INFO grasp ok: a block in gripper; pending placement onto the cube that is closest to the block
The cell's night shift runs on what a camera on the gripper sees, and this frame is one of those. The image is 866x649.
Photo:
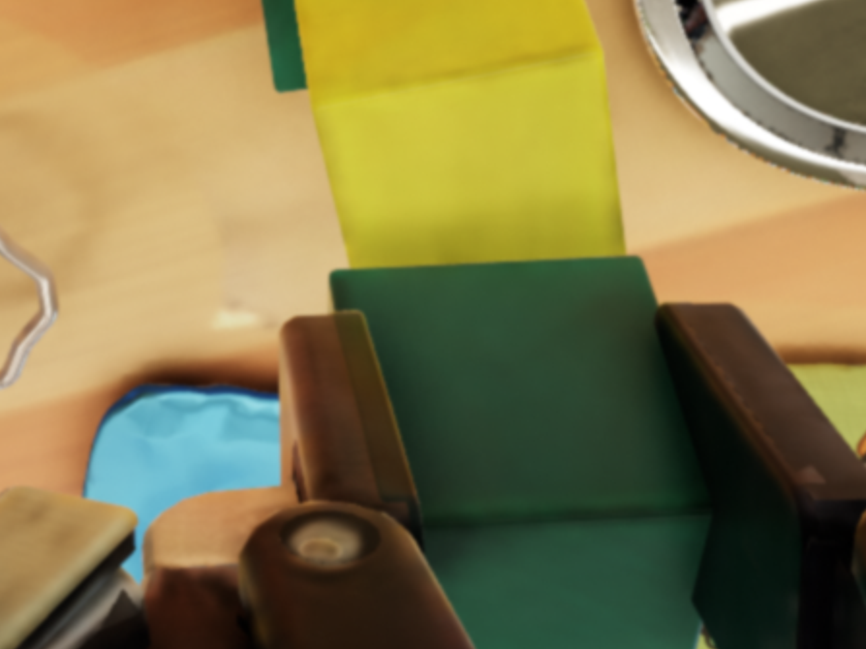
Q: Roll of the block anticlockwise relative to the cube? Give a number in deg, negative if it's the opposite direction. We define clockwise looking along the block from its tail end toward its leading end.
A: -10

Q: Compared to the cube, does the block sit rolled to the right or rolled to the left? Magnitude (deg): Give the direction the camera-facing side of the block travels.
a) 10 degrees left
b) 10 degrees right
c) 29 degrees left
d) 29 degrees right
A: b

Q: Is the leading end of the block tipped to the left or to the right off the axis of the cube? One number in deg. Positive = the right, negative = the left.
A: -1

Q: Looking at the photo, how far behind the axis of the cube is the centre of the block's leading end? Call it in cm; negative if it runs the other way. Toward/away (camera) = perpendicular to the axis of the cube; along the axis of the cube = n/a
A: +0.7

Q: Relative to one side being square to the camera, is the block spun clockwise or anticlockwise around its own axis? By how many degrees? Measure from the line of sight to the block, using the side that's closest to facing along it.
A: 13 degrees clockwise

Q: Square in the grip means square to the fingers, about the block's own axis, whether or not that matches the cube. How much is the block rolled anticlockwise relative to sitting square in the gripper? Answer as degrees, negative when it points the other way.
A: +1

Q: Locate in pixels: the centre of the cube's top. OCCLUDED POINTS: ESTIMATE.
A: (477, 194)

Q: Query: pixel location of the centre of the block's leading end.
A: (474, 365)

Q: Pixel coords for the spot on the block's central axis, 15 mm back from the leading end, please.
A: (503, 490)

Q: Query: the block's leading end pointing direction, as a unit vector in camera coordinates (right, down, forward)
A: [-0.02, -0.60, 0.80]

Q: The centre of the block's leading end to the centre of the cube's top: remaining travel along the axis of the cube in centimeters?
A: 1.6 cm

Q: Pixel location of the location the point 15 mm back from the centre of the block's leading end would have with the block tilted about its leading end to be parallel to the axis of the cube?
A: (501, 490)

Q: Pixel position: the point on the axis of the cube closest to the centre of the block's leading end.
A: (505, 310)
